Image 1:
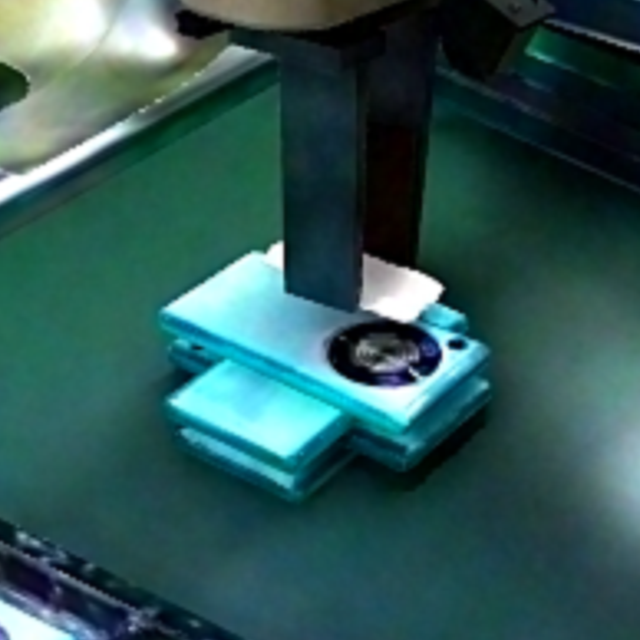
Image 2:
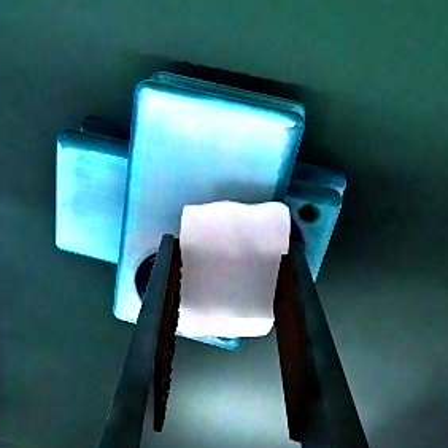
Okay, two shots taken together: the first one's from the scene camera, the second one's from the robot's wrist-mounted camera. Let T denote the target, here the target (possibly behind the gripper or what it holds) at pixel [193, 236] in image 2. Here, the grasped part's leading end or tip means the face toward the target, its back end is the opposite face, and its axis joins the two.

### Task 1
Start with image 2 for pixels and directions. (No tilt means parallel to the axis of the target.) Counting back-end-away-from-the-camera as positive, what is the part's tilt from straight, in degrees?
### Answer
3 degrees
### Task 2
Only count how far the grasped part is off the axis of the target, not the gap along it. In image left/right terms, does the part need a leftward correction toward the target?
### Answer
Yes
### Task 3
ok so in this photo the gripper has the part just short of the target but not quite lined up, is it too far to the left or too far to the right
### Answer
too far to the right
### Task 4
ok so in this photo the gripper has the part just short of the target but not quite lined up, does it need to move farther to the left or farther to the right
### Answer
farther to the left
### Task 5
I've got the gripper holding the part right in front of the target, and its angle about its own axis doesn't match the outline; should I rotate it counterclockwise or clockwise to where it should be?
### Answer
Rotate it 6° clockwise.
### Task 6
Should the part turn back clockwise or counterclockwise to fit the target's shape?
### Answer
clockwise
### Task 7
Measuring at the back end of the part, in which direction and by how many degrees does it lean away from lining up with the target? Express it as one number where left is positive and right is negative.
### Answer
-9°
